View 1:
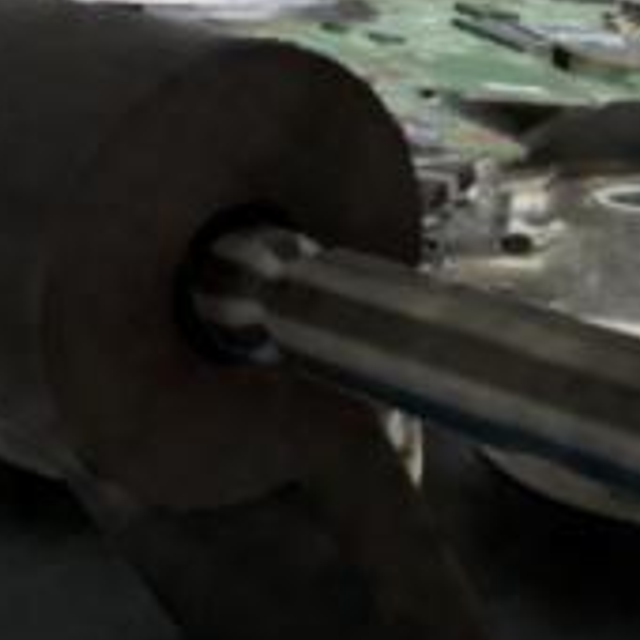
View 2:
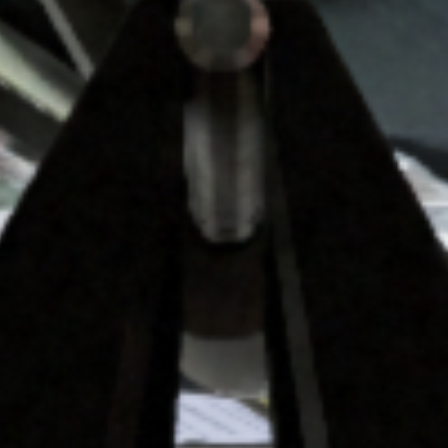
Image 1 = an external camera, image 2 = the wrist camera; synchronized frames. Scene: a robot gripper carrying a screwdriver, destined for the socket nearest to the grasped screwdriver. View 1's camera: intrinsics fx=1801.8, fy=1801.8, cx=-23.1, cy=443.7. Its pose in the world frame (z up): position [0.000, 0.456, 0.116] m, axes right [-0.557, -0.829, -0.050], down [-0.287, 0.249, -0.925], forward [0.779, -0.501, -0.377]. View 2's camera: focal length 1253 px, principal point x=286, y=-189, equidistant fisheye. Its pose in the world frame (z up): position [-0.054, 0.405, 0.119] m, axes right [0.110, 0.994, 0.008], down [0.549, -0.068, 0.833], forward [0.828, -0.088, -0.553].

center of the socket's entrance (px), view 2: x=221, y=209
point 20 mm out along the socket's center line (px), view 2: x=204, y=155
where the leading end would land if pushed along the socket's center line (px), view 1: x=233, y=282
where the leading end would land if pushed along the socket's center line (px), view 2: x=227, y=211
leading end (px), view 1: x=238, y=284
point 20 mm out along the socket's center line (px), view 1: x=471, y=372

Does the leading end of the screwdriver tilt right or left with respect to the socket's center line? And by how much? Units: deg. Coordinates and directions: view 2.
3° left

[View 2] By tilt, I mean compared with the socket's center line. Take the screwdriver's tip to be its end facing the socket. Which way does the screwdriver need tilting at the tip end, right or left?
Right

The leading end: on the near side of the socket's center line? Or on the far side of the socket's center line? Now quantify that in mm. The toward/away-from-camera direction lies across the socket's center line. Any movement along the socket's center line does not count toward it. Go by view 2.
0.5 mm to the near side
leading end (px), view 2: x=226, y=210
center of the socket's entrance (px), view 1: x=242, y=285
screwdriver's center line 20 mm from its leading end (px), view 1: x=447, y=353
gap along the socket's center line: 0.4 mm
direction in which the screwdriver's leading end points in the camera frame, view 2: [-0.04, 0.50, 0.87]

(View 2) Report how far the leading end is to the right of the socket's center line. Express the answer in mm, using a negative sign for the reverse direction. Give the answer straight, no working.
0.6

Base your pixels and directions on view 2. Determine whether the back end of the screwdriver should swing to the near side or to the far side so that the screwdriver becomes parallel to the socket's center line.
far side

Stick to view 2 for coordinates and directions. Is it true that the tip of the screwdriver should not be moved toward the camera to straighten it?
No
